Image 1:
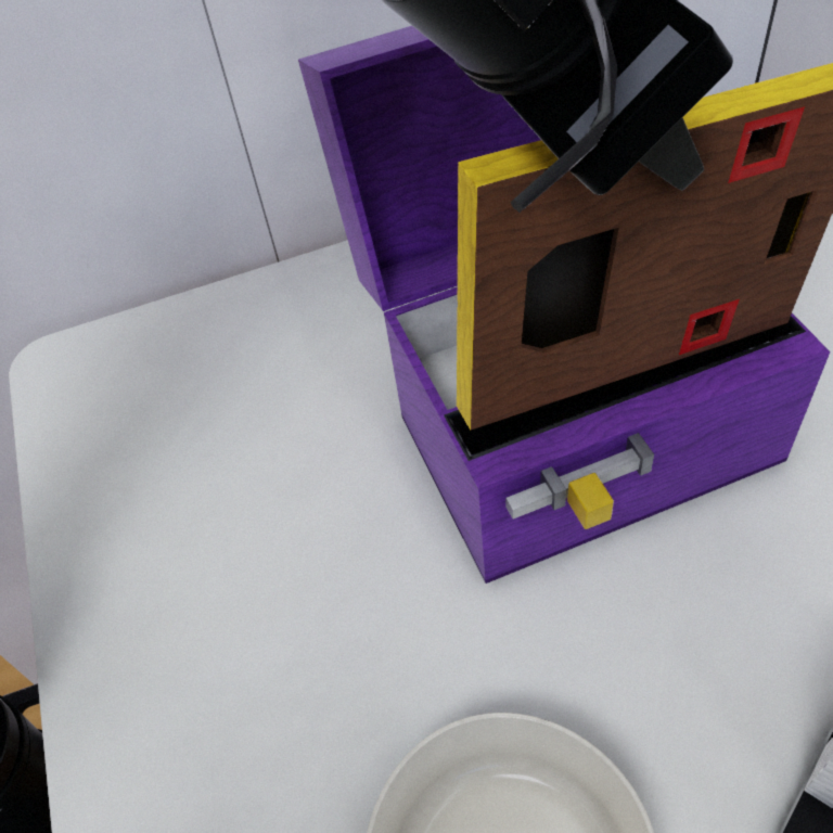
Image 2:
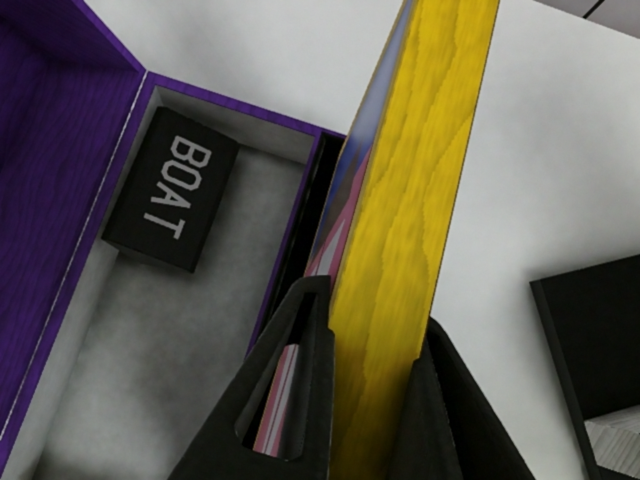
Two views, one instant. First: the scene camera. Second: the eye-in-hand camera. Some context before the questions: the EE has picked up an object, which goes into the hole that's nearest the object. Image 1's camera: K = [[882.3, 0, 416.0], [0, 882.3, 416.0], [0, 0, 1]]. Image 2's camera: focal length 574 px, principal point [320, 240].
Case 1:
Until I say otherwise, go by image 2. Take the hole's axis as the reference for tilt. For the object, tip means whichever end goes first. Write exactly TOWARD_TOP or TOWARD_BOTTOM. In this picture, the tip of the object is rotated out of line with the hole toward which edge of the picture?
TOWARD_BOTTOM
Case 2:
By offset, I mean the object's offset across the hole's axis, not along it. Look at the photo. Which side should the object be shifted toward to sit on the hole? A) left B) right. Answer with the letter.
A
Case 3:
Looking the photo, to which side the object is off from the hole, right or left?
Right
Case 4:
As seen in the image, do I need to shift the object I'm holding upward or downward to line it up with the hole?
upward
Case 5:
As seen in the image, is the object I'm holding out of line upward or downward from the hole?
downward
